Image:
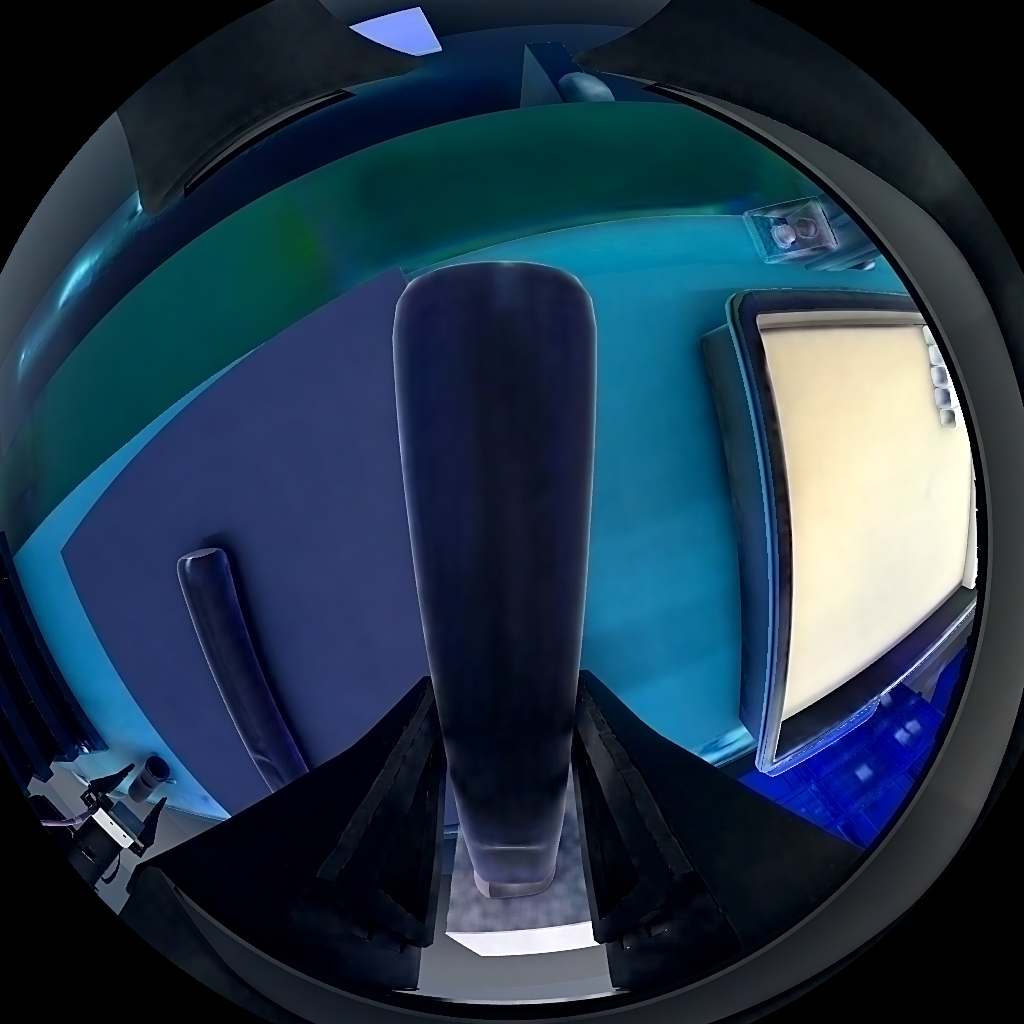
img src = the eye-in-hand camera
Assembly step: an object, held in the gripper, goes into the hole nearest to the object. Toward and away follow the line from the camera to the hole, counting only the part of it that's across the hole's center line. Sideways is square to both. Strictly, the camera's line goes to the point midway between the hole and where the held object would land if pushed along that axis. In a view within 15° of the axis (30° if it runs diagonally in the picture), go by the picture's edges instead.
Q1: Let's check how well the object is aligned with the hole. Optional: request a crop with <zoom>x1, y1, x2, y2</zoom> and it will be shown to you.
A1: <zoom>290, 590, 650, 950</zoom>
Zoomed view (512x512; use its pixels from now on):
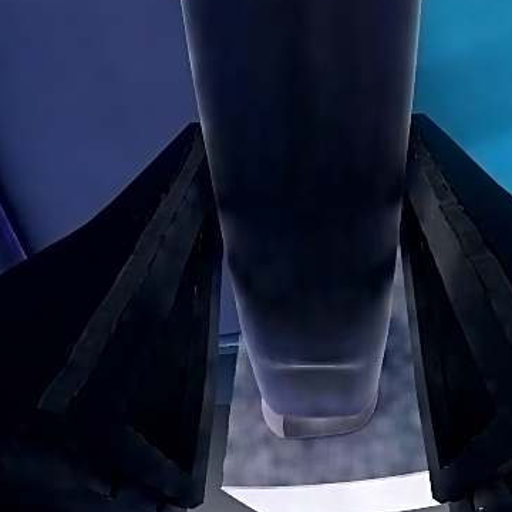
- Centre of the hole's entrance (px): [318, 394]
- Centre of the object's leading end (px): [318, 376]
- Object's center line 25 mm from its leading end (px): [316, 343]
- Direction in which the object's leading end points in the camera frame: [0.02, 0.95, 0.31]
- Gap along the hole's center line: 6.3 mm
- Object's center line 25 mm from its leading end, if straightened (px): [290, 335]
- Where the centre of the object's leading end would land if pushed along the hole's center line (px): [324, 385]
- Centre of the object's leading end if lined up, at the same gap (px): [312, 385]
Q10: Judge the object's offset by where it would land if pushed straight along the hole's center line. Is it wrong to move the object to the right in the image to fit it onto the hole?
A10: Yes
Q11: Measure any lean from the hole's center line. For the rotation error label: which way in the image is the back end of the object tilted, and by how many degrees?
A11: Right, 9.9°
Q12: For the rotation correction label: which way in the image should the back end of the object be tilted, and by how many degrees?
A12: Left, 9.9°
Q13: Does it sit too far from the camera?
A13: Yes.
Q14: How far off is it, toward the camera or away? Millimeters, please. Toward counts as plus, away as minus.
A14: -2.0 mm
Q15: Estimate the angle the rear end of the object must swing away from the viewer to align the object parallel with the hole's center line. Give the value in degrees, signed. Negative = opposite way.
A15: 13.1
